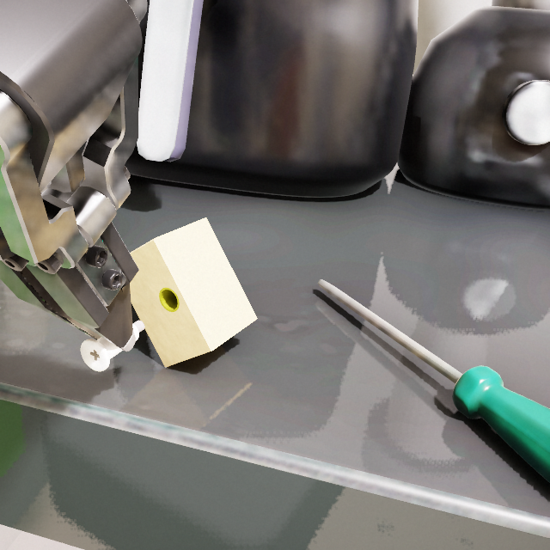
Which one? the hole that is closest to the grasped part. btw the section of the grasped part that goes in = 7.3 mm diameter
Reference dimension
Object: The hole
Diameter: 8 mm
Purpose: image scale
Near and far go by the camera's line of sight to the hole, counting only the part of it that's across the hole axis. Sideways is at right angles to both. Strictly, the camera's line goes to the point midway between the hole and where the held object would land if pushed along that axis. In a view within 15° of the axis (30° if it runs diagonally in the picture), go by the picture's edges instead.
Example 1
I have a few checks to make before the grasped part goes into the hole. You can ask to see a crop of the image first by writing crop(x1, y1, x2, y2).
crop(80, 250, 220, 390)
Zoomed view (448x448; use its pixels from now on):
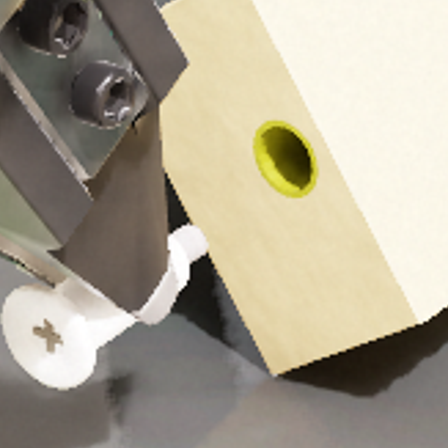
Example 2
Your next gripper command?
Tilt the grasped part's tail end 3 degrees up in the image and 4 degrees away from the camera, pivoting on its leading end. Shift the grasped part 2.9 mm up in the image. Then push it straight in.
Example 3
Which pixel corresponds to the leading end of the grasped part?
(195,238)
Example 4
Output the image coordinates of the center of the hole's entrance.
(285,159)
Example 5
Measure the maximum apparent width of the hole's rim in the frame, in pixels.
70 px
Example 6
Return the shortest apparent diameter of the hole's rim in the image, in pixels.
48 px
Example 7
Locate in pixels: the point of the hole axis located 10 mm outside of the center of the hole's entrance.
(224,192)
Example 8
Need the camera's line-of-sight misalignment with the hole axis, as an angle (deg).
48 degrees
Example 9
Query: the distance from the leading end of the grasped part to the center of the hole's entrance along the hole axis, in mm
16.3 mm
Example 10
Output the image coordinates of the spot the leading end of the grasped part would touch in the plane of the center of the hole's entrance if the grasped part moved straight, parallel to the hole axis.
(295,182)
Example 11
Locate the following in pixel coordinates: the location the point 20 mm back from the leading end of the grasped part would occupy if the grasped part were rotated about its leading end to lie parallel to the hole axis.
(53,318)
